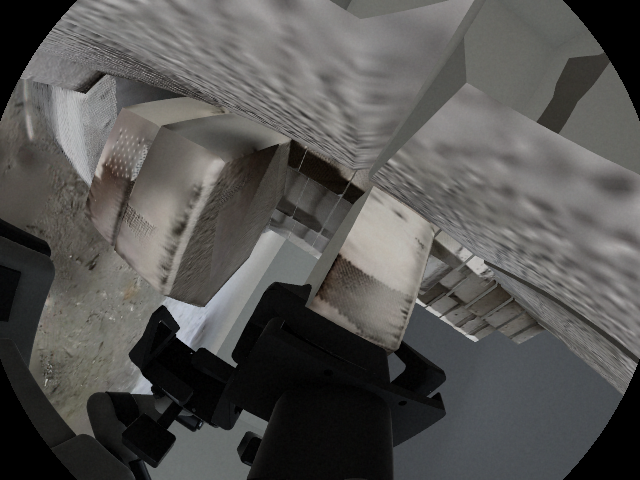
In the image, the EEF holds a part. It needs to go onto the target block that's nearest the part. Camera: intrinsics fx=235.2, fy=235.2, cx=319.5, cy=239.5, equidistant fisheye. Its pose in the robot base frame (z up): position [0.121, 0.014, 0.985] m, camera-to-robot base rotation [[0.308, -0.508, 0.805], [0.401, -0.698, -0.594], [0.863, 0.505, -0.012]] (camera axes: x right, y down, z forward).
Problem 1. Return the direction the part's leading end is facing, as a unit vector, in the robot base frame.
[0.00, 0.02, -1.00]

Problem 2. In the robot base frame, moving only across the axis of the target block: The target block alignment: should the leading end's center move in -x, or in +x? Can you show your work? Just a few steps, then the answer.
Move down in the image ≈ 1.4 mm, along [-0.69, -0.72, 0.00]
Move away from the camera ≈ -14.6 mm, along [0.72, -0.69, 0.00]
x: 1.4 × -0.69 + -14.6 × 0.72 = -11.5 mm
So: -x

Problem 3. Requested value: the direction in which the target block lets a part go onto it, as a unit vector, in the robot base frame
[0.00, 0.00, -1.00]

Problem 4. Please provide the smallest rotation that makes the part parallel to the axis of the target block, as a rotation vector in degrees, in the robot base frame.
[-1, 0, 0]

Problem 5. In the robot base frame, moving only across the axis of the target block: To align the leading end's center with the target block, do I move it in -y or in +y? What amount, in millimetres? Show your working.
Move down in the image ≈ 1.4 mm, along [-0.69, -0.72, 0.00]
Move away from the camera ≈ -14.6 mm, along [0.72, -0.69, 0.00]
y: 1.4 × -0.72 + -14.6 × -0.69 = 9.1 mm
So: +y, 9.1 mm

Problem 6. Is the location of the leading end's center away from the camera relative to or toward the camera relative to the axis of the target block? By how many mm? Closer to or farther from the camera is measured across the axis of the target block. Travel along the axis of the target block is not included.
Hard to tell from this view: somewhere between 8.0 mm away and 23.0 mm away. I'd look again from closer, or from another side.
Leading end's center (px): (315, 272)
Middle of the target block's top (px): (240, 228)
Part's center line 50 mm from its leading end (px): (353, 294)
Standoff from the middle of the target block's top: 92.3 mm
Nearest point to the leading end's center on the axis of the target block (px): (315, 273)
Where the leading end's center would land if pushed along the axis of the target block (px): (245, 229)
